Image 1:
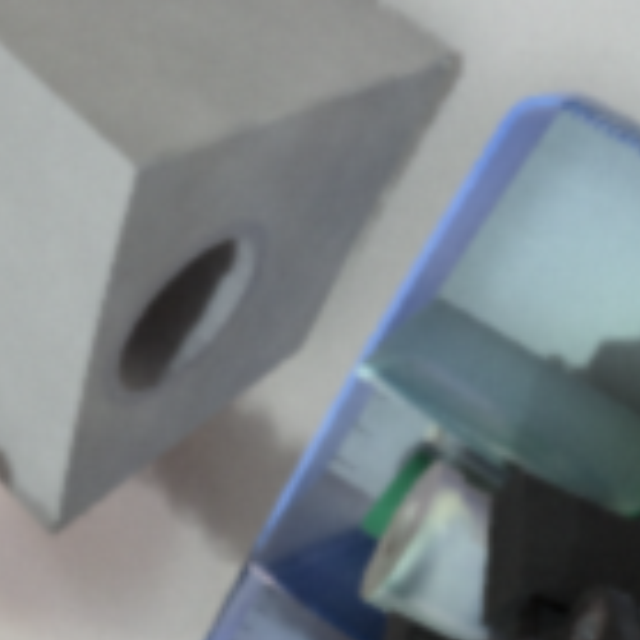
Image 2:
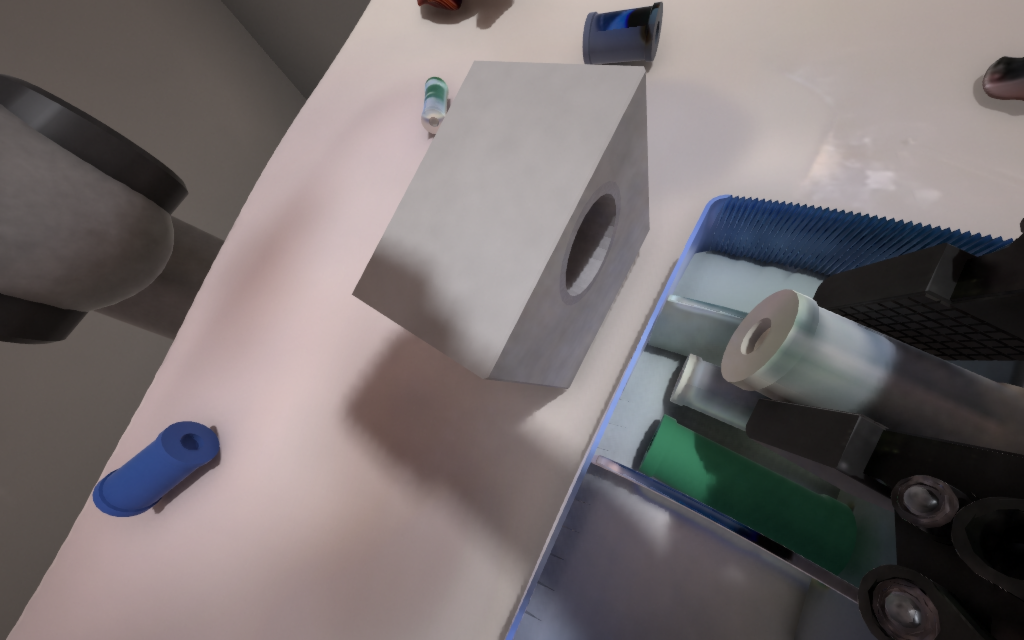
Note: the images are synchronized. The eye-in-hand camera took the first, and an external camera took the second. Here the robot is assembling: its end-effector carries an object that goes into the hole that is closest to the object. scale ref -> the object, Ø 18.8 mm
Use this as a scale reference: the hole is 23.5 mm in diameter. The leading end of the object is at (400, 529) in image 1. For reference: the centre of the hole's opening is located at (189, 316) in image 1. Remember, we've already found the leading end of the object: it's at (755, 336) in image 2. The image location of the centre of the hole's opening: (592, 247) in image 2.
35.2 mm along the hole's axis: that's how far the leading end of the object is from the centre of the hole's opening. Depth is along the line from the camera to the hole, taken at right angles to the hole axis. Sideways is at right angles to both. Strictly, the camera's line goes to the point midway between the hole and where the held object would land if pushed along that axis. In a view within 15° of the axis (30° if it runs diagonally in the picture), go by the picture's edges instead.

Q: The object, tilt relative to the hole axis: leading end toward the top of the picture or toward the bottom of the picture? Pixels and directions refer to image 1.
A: down

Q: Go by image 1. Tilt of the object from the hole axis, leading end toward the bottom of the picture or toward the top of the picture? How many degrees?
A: 9° down

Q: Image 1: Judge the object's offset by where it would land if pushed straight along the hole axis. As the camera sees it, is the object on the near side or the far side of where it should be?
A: the far side

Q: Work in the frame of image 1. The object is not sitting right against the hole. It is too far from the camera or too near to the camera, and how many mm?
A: Too far from the camera, by 5.0 mm.

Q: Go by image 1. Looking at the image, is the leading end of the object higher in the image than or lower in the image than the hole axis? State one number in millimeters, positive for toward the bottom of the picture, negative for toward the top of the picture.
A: 3.2

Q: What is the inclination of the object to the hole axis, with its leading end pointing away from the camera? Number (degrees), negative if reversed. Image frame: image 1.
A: -11

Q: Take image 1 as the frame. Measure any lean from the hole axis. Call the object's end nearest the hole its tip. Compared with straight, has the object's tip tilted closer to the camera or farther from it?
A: Closer to the camera.
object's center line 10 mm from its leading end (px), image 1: (472, 567)
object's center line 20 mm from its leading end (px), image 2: (878, 393)
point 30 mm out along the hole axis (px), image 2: (738, 295)
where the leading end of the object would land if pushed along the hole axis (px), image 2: (581, 272)
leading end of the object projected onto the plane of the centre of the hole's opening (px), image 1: (182, 345)

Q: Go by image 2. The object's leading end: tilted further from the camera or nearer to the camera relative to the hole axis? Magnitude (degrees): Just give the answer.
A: 13° nearer
